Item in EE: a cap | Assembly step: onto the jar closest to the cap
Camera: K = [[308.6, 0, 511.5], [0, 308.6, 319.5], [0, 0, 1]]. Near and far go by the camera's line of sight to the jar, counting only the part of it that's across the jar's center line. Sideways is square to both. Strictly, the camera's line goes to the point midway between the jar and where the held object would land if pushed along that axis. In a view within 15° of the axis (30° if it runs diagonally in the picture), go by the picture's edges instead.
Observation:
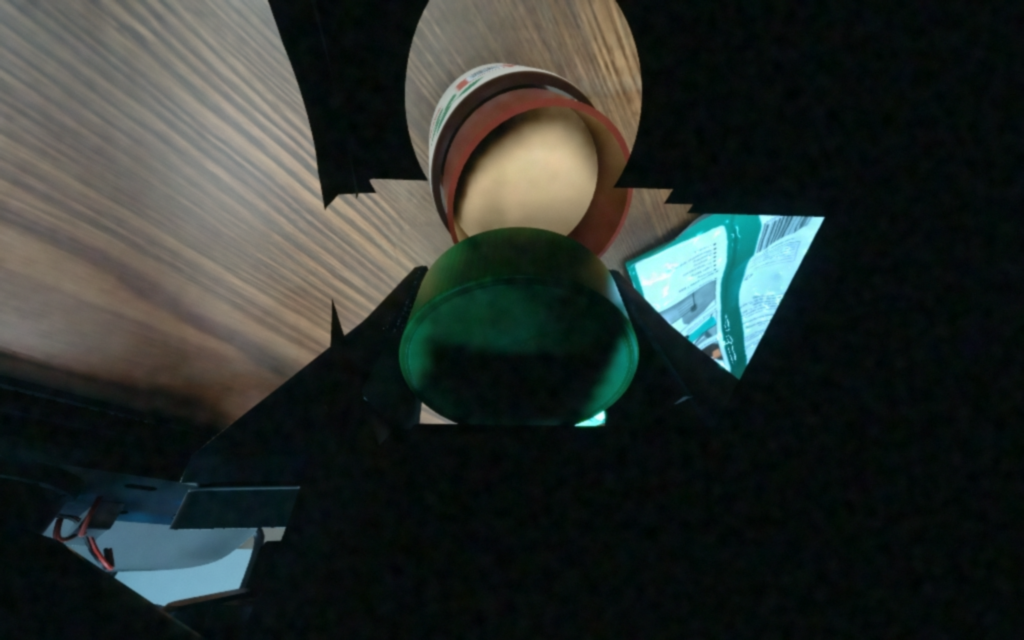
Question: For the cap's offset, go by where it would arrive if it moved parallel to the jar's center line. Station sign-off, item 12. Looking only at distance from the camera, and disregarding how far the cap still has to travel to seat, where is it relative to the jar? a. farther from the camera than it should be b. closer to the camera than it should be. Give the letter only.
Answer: a

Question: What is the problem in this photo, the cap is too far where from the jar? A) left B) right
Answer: A

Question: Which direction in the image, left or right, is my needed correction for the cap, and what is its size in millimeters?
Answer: Right, 22.5 mm

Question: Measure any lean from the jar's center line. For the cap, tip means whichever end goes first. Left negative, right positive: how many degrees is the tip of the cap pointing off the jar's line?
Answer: 11°

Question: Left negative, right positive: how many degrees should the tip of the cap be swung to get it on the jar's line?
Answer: -11°

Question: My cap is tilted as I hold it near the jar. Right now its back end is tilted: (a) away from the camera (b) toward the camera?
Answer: b
